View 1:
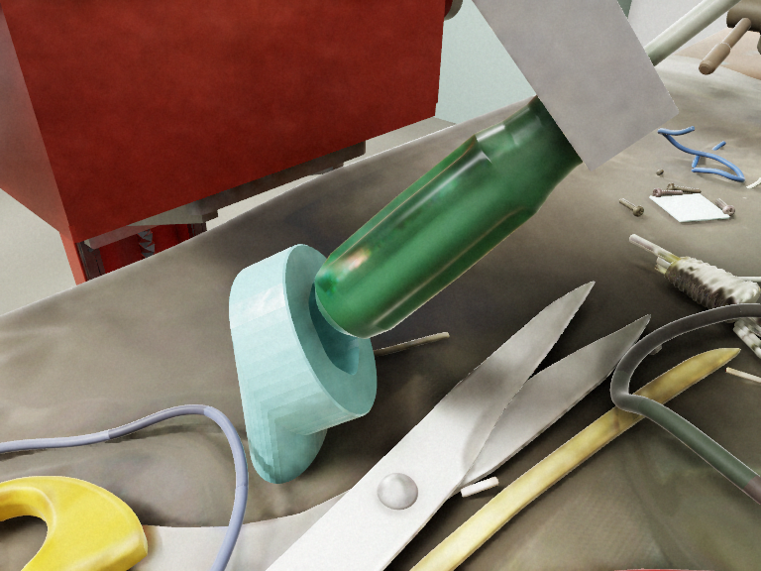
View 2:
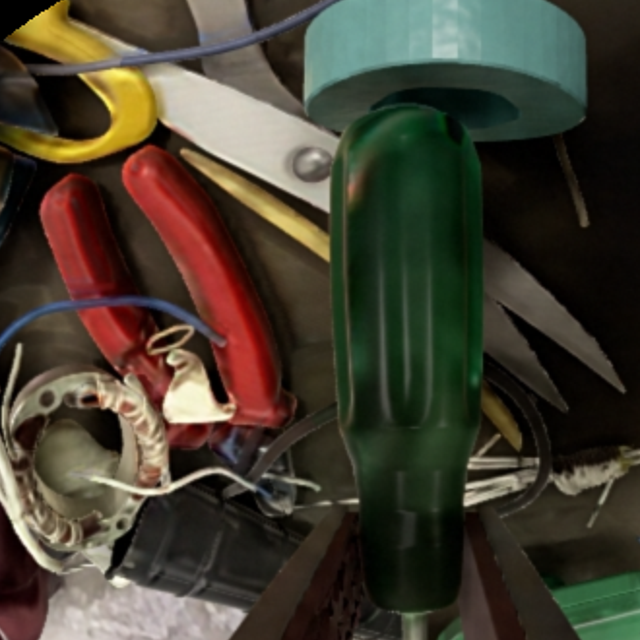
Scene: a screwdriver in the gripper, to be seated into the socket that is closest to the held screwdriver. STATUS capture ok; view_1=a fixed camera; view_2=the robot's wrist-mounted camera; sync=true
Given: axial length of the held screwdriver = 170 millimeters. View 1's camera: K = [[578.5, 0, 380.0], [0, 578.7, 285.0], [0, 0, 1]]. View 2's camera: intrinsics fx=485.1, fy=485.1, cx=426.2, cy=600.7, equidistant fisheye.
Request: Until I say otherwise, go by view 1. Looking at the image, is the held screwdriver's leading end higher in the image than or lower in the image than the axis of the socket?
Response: higher

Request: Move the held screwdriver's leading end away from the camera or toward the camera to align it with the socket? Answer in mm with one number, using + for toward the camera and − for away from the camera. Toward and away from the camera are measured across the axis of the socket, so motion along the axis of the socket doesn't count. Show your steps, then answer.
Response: View 1: leading end at [332, 314], socket at [335, 327]
View 2: leading end at [405, 119], socket at [445, 110]
Let g be the gap along the axis, d the offset away from view 1's camera, and s the offset downward in view 1
s ≈ -4.1 mm
In view 1 it looks 0.6 mm out along the axis: 0.93 g + 0.37 d = 0.6
In view 2 it looks -7.3 mm across the axis (right is positive): 0.83 d - 0.56 s = -7.3
Solving: g = 5.2 mm, d = -11.6 mm
So: -11.6

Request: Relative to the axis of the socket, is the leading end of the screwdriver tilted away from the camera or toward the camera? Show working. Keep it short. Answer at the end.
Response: If it were straight, the screwdriver would be seen about 69° from end-on
It's seen about 62° from end-on
Its back end leans 69 - 62 = 7° toward the camera, so its leading end points away from the camera
So: away

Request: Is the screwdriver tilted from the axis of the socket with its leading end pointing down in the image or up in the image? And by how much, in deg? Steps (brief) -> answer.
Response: Leading end at [332, 314]
50 mm back along its center line: [465, 206]
If it were straight, that would be at [493, 247]
The difference has a component of 47.5 px up in the image
At about 3.78 px/mm, that's 47.5 / 3.78 = 12.6 mm
Its back end leans asin(12.6 / 50) = 15° that way, so its leading end points down in the image
So: 15 degrees down
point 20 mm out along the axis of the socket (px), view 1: [392, 304]
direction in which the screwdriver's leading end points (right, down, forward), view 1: [-0.72, 0.58, 0.39]
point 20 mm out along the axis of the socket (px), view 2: [444, 192]
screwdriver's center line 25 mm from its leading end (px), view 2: [406, 224]
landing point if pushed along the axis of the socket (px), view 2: [405, 96]
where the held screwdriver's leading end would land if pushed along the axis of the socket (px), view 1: [317, 320]

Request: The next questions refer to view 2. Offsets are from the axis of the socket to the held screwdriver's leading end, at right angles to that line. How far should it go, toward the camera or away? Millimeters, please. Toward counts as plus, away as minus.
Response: -9.6 mm

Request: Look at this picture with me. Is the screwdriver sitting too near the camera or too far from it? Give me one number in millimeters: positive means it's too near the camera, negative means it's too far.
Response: +9.6 mm
